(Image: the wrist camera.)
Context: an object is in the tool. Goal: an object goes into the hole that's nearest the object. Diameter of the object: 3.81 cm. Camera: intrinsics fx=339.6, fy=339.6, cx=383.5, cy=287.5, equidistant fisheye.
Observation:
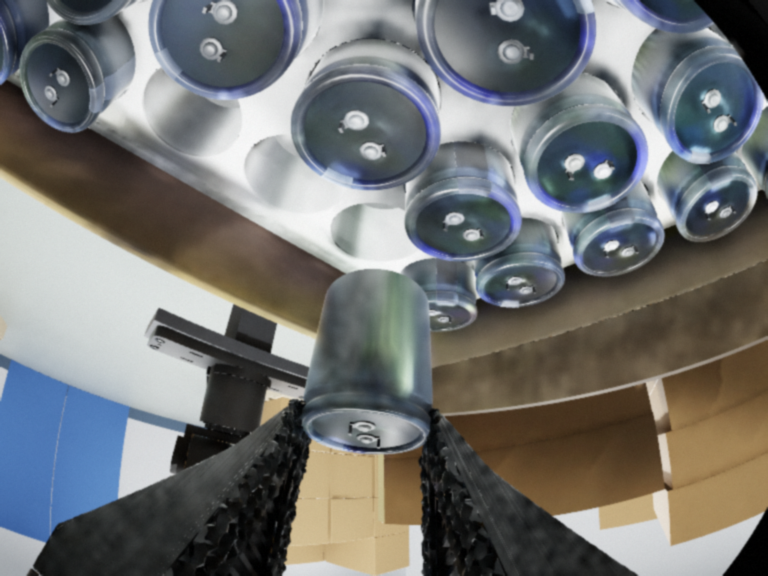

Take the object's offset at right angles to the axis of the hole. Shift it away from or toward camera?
Away
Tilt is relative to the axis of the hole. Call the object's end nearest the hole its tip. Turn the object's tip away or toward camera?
toward
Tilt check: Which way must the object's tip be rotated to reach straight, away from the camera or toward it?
The tip must be rotated 15° toward the camera.
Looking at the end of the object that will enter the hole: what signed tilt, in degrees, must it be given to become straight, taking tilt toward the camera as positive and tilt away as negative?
15°
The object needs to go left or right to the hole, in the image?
Left
